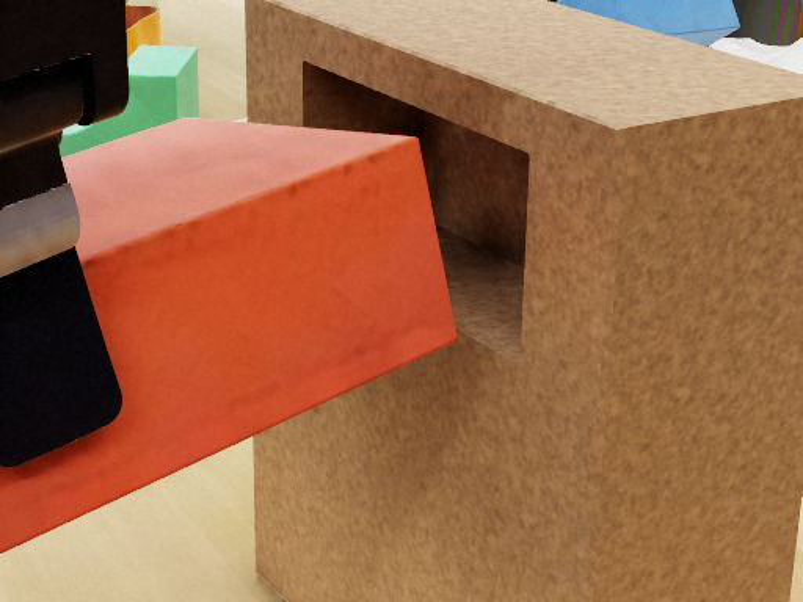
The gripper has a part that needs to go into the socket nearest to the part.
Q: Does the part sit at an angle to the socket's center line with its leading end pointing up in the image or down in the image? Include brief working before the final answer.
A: Leading end at [311, 220]
30 mm back along its center line: [172, 274]
If it were straight, that would be at [160, 248]
The difference has a component of 27.4 px down in the image
At about 5.81 px/mm, that's 27.4 / 5.81 = 4.7 mm
Its tail end leans asin(4.7 / 30) = 9° that way, so its leading end points up in the image
Final answer: Up

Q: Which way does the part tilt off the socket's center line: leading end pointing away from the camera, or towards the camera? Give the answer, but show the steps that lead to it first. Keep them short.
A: If it were straight, the part would be seen about 62° from end-on
It's seen about 59° from end-on
Its tail end leans 62 - 59 = 3° towards the camera, so its leading end points away from the camera
Final answer: Away

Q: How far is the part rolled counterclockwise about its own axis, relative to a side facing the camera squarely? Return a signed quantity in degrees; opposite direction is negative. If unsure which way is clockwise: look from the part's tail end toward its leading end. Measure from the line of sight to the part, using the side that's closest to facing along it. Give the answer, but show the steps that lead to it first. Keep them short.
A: Across its leading end, its midline runs from [290, 124] to [331, 312]
Square to the camera, that would run from [275, 127] to [347, 312]
So it's rolled about 17° clockwise
Final answer: -17

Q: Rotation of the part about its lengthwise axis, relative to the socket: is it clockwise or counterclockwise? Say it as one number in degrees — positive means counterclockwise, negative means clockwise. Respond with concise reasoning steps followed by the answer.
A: Across its leading end, its midline runs from [290, 124] to [331, 312]
Matched to the socket, that would run from [300, 127] to [321, 309]
So it's rolled about 10° counterclockwise
Final answer: 10

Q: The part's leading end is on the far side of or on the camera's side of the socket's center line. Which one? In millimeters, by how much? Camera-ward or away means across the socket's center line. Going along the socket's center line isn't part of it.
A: Far side, 0.2 mm
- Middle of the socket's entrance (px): [403, 202]
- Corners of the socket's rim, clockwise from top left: [302, 60], [529, 153], [519, 365], [303, 240]
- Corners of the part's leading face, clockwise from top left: [185, 116], [417, 135], [458, 342], [226, 288]
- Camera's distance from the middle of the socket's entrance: 31.2 cm
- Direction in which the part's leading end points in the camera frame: [0.77, -0.34, 0.55]
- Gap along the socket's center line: 19.9 mm
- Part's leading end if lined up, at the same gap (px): [311, 219]
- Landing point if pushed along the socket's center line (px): [403, 203]
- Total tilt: 10°
